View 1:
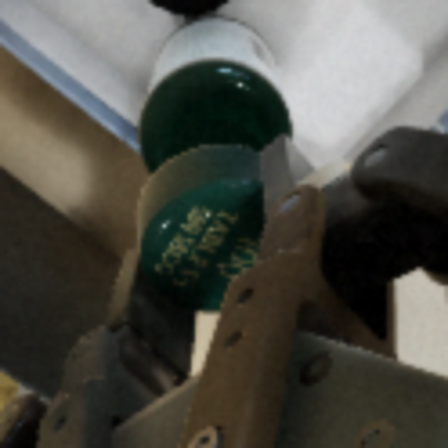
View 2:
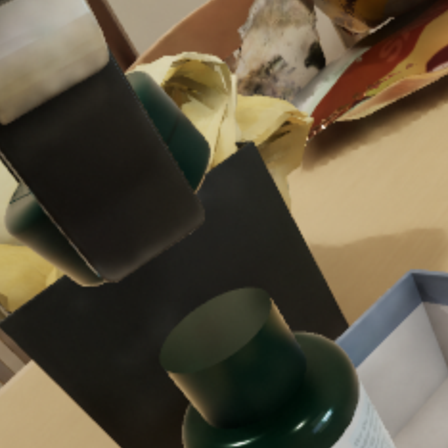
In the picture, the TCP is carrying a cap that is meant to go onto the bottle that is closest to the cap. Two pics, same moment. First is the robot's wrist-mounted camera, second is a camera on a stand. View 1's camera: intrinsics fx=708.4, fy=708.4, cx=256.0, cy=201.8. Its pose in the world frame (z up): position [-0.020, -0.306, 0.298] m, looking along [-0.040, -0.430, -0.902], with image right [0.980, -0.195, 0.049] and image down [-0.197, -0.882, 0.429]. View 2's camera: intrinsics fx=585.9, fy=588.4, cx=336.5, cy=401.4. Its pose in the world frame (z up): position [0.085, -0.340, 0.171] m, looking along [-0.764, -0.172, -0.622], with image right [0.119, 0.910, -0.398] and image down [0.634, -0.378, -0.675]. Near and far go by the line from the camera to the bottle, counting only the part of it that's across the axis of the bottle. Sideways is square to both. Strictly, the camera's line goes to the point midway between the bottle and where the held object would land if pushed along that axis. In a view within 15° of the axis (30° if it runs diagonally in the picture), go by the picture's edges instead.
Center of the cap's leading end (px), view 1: (215, 210)
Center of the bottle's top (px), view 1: (215, 168)
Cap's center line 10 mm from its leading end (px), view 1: (221, 234)
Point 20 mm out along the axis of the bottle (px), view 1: (215, 197)
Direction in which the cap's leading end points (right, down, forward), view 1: [-0.20, -0.58, 0.79]
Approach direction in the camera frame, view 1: [-0.05, -0.43, 0.90]
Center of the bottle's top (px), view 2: (214, 328)
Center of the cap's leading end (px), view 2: (142, 212)
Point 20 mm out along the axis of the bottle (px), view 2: (167, 259)
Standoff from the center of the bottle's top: 31.3 mm
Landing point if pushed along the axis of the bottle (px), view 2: (221, 326)
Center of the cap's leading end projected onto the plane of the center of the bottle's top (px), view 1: (215, 163)
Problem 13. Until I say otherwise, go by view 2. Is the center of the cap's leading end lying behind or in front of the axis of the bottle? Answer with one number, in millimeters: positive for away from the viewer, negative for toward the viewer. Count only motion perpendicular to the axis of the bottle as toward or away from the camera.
-1.1
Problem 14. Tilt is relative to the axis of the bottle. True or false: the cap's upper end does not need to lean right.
false
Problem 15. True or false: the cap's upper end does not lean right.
true
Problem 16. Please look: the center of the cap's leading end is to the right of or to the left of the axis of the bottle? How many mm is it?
1.5 mm right
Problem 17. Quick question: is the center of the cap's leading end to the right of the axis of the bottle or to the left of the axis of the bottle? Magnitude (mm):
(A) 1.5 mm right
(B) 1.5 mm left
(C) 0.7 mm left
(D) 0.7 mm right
A
